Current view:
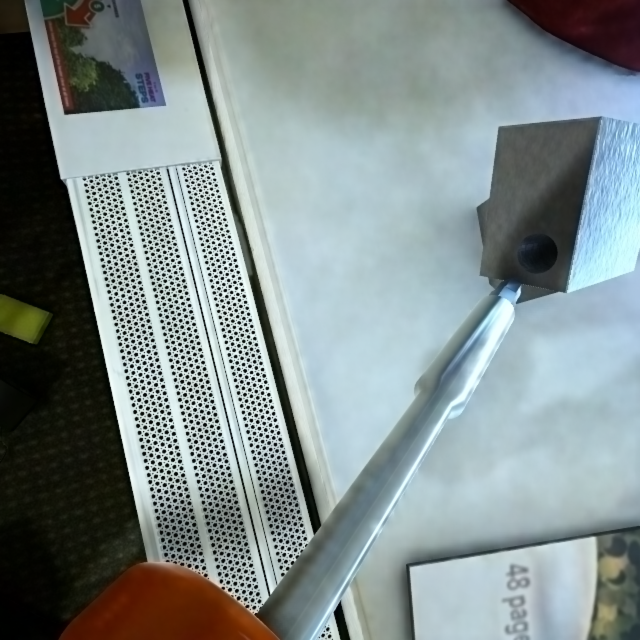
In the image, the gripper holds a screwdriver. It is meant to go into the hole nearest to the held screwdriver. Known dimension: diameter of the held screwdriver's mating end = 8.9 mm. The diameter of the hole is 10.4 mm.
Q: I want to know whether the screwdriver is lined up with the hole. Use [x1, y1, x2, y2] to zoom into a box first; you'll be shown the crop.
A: [400, 170, 590, 360]
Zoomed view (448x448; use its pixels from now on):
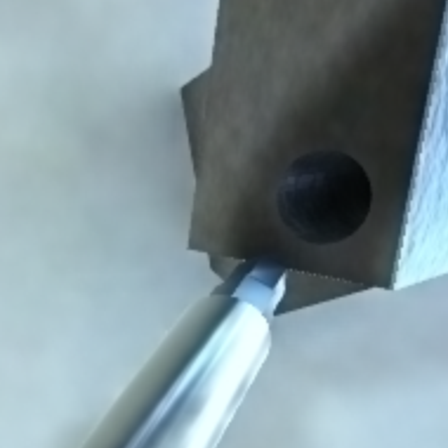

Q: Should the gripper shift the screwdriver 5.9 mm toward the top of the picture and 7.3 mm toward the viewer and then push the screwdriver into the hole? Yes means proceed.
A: No. Tilt the screwdriver's back end 14.9 degrees toward the top of the picture and 14.1 degrees away from the viewer, pivoting on its leading end. Then make that move, and slide it straight in.

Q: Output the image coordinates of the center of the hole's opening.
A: (322, 197)

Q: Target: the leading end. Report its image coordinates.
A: (270, 263)

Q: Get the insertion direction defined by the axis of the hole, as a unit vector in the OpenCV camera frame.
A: [0.80, -0.19, 0.57]

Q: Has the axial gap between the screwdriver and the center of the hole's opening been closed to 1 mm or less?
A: Yes

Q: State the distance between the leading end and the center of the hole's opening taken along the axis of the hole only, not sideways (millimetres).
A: 0.4 mm

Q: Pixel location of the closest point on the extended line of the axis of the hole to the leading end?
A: (320, 197)

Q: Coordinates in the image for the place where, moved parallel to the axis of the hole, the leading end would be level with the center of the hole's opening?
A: (272, 263)
